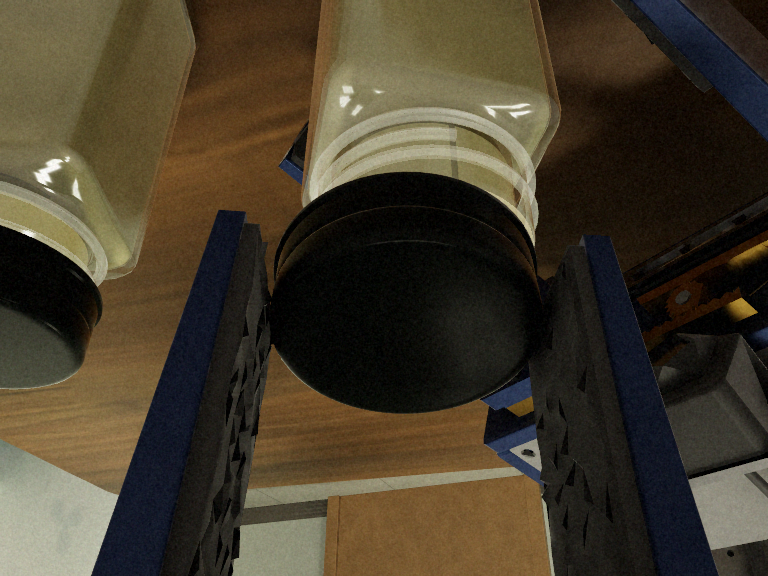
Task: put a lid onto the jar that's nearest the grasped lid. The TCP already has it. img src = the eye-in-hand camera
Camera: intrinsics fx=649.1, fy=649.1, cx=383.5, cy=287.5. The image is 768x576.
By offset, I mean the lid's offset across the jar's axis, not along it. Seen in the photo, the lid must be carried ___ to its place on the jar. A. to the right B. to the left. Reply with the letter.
A
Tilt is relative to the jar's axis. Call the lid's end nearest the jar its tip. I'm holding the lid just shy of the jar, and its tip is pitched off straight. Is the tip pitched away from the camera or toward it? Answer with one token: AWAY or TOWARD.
AWAY
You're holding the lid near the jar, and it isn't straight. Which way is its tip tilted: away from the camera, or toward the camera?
away
